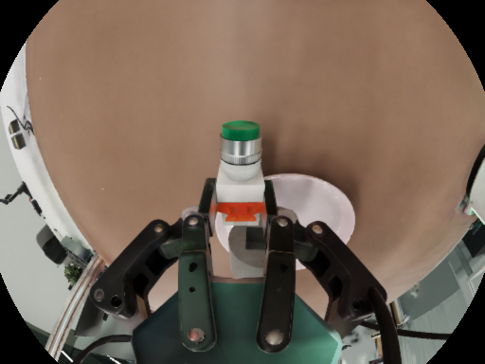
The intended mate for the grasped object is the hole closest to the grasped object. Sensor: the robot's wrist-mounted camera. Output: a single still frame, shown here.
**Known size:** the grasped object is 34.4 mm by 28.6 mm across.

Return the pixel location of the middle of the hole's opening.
[263, 238]
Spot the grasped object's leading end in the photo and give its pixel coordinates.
[240, 221]
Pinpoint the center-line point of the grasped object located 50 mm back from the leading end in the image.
[240, 170]
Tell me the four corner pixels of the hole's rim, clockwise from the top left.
[246, 226], [279, 227], [282, 250], [245, 249]
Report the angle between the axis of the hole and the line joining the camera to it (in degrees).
39 degrees
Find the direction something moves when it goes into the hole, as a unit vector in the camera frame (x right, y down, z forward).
[-0.01, 0.84, 0.55]
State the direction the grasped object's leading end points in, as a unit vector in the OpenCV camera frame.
[-0.01, 0.83, 0.56]
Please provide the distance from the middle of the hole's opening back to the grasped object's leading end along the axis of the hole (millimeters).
30.0 mm
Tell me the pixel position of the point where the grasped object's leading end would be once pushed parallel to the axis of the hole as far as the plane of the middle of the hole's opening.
[240, 242]
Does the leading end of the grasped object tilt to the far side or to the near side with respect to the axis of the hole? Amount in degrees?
Far side, 1 degree
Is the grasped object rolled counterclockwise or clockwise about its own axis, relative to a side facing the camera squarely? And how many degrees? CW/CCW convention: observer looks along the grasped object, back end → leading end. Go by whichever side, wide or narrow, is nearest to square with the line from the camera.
Counterclockwise, 1 degree
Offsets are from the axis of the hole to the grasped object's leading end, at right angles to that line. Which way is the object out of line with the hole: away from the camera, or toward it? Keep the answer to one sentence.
It is out of line toward the camera.
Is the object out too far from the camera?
No
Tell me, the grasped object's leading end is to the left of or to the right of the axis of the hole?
Left
